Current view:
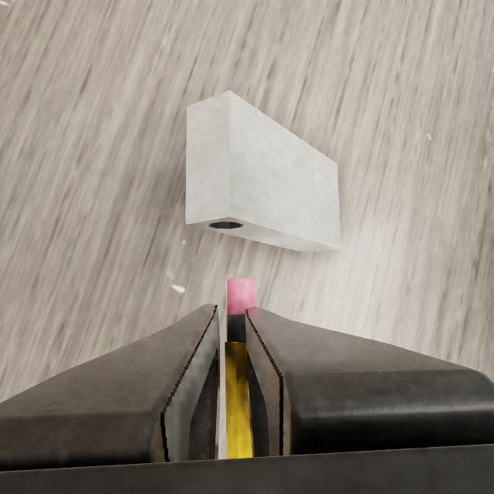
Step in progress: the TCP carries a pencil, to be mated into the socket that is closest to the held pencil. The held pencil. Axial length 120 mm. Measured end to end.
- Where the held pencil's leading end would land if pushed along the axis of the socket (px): x=239, y=219

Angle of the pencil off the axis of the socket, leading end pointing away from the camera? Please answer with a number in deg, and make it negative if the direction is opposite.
0.8

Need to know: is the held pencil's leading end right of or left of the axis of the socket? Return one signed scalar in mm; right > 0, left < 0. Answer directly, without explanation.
4
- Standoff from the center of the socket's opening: 16 mm
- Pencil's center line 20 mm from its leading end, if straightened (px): x=241, y=357
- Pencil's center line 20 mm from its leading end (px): x=242, y=357
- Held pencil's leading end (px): x=240, y=279
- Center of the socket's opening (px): x=225, y=225

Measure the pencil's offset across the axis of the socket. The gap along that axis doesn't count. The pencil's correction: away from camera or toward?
Away from the camera.

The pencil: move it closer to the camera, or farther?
Farther
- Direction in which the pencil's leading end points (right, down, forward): [-0.03, -0.98, 0.17]
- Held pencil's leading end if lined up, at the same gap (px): x=226, y=281
